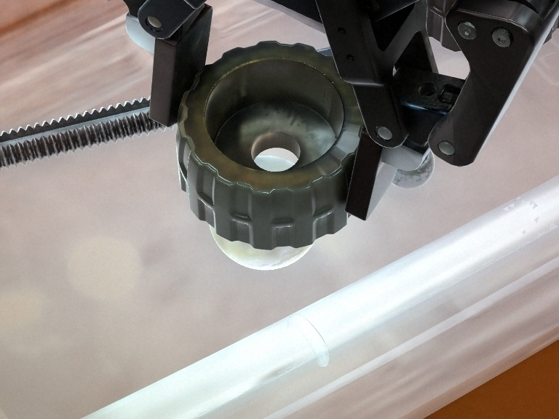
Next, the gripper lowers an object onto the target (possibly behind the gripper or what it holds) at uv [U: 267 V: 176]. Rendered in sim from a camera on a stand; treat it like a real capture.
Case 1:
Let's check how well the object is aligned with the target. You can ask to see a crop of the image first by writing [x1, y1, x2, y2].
[110, 0, 400, 290]
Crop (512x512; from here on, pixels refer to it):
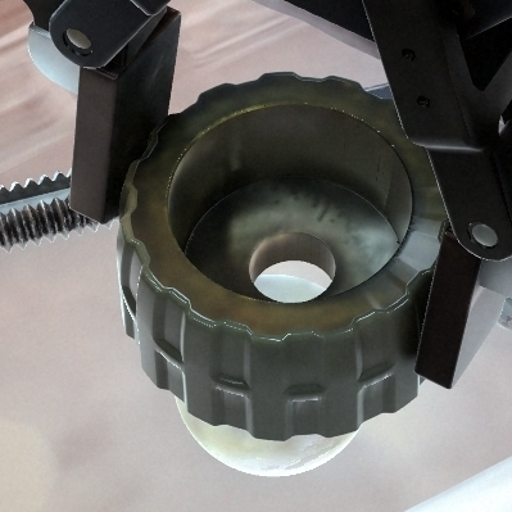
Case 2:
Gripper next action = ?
Swing the object's tail end 3° right and 6° away from the camera, pivoting on its lower end. Shift the object 3 mm left. Then slide it straight on.
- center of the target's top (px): [277, 312]
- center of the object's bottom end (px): [293, 298]
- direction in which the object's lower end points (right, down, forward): [0.02, 0.54, 0.84]
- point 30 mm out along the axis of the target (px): [283, 199]
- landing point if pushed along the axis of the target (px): [292, 310]
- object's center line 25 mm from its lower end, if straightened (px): [298, 204]
